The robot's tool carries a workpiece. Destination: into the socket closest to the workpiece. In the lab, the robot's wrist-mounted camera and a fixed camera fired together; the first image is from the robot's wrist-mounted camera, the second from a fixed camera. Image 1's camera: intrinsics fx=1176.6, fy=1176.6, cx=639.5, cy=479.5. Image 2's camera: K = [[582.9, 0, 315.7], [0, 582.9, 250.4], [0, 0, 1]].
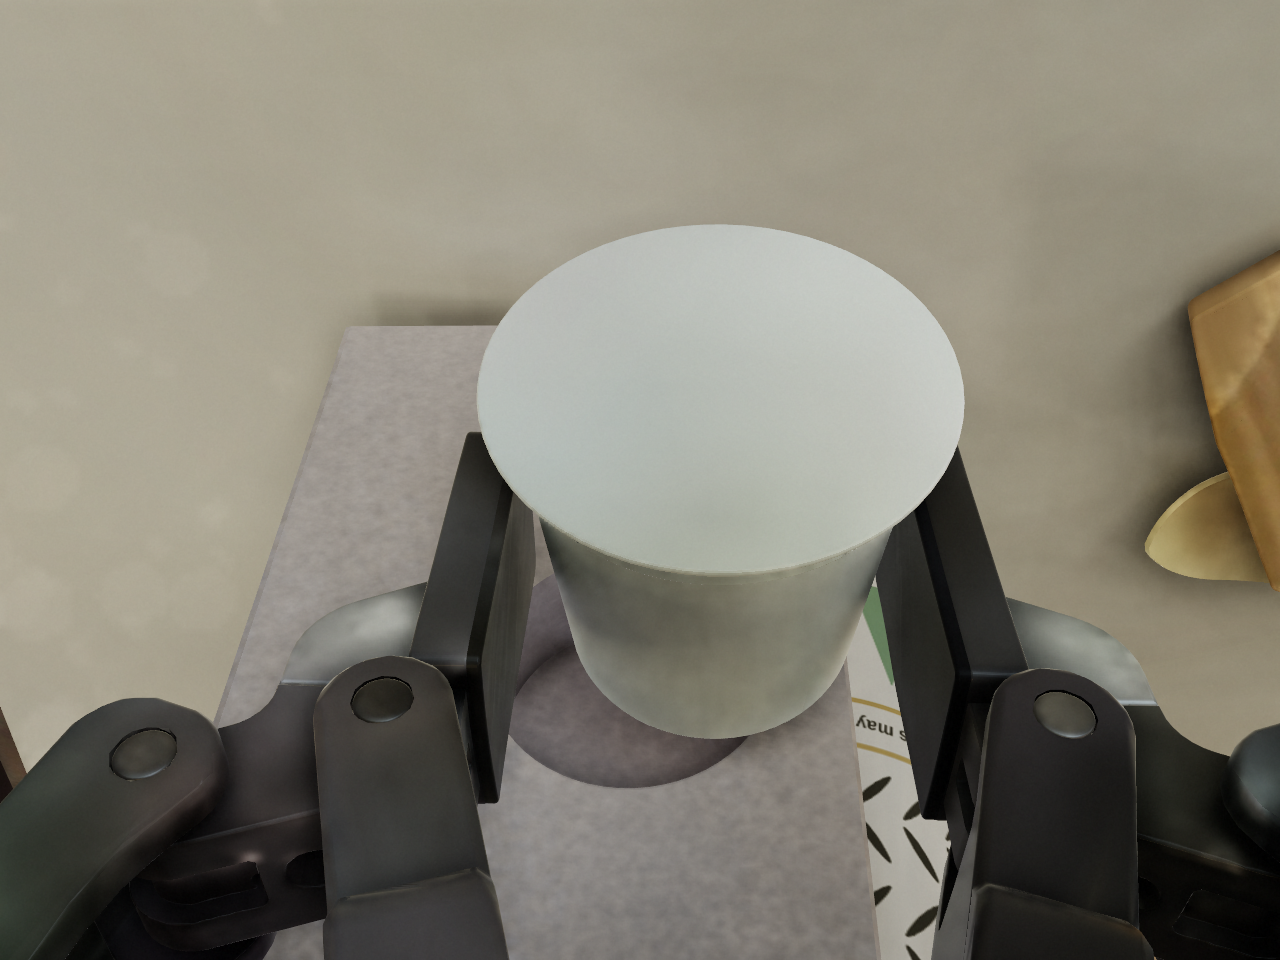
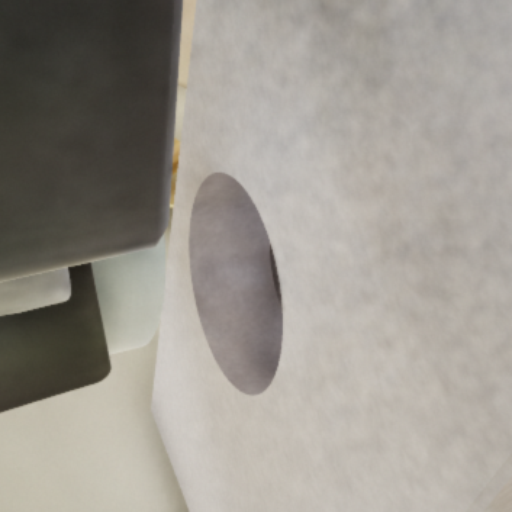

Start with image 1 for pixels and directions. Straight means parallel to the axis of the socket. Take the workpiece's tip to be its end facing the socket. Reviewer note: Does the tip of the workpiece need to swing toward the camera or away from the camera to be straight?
The tip needs to swing 5° toward the camera.
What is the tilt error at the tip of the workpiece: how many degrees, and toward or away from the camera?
5° away from the camera
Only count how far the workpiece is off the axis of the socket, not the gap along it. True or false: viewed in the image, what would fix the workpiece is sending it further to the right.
False
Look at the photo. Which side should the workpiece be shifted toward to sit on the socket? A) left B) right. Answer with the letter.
A
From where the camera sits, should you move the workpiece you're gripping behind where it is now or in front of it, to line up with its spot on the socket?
Behind
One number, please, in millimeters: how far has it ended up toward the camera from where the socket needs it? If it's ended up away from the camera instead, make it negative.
+3.6 mm
